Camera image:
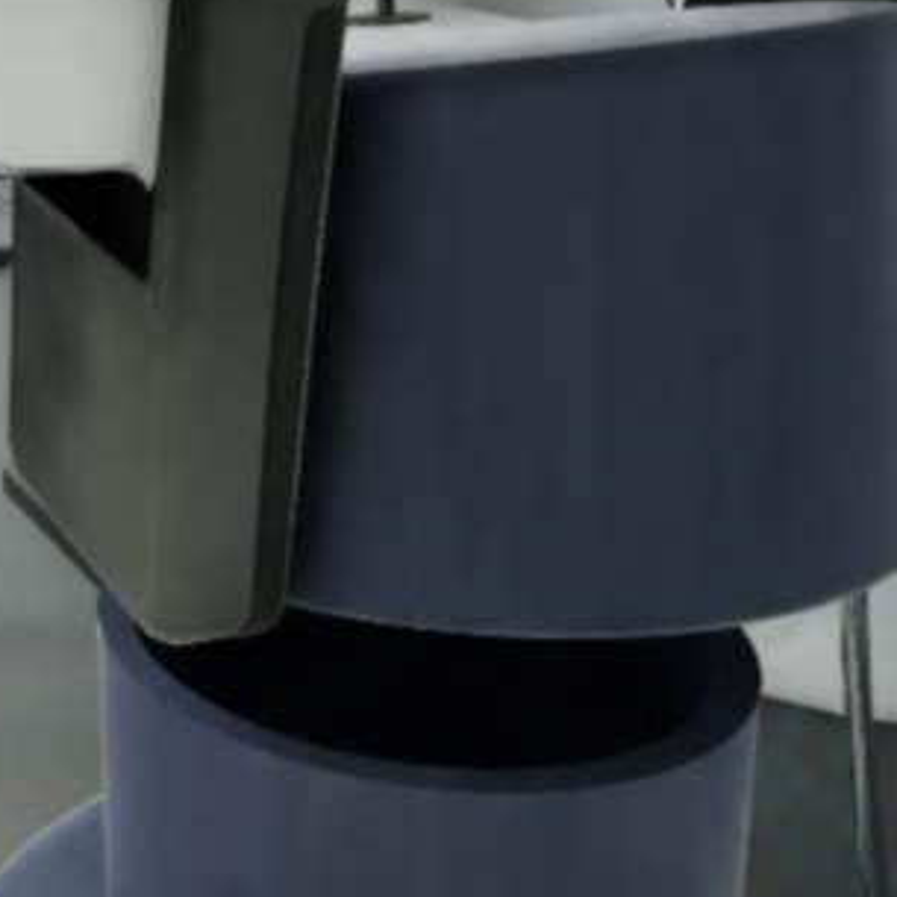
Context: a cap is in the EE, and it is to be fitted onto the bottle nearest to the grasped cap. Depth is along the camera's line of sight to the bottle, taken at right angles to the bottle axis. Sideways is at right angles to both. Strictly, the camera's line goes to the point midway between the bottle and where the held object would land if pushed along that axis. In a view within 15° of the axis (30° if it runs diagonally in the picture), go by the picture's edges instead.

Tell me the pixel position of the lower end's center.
(491, 502)

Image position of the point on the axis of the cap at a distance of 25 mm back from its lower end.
(471, 95)

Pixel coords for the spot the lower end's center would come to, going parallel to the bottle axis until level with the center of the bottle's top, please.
(488, 588)

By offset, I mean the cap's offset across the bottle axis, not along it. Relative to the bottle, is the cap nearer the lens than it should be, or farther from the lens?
Farther

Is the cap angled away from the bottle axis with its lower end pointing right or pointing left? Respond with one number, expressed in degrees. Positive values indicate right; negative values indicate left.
4

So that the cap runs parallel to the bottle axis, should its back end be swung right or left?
Right

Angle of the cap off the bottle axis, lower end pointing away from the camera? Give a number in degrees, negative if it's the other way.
-5

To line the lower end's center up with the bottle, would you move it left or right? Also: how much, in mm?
Left, 4.8 mm

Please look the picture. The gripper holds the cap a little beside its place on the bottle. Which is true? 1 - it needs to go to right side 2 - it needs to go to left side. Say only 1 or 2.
2
